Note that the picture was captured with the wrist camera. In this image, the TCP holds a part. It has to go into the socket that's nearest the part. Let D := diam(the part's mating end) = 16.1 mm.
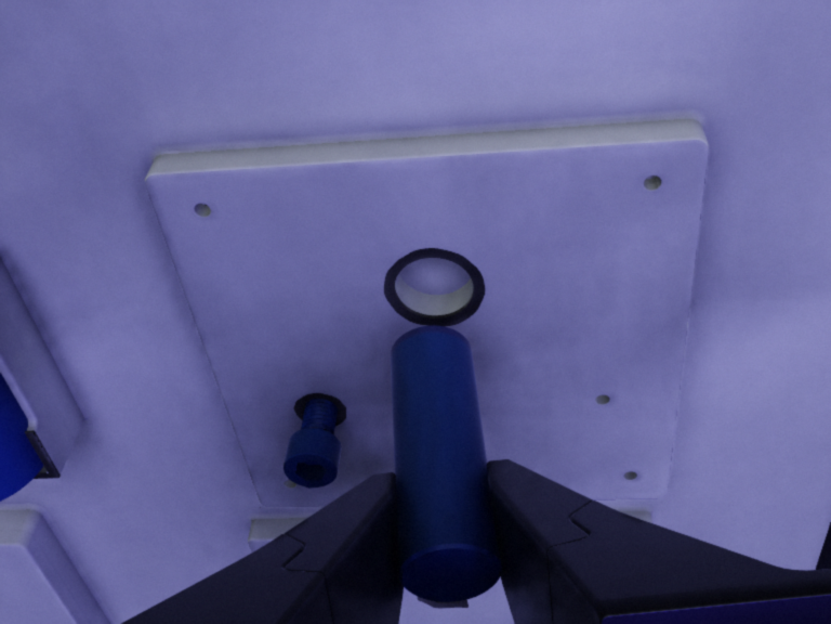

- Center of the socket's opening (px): (433, 288)
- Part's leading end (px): (430, 353)
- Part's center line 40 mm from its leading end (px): (445, 524)
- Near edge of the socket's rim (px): (435, 257)
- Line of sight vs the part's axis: 44 degrees
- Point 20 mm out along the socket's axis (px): (430, 353)
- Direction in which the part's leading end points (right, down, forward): [-0.05, -0.66, 0.75]
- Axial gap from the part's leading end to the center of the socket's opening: 22.5 mm
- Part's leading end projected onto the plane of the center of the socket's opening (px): (435, 281)
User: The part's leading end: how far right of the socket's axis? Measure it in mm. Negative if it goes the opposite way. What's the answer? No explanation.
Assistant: 0.2
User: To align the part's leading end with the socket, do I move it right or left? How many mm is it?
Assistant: Left, 0.2 mm
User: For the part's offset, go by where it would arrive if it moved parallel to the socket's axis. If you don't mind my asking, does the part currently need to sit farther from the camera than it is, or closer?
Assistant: farther
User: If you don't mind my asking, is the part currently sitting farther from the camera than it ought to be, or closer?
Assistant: closer
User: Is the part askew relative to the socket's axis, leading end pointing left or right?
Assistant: Left
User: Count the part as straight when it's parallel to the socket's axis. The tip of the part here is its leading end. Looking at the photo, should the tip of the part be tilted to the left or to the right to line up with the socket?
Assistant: To the right.
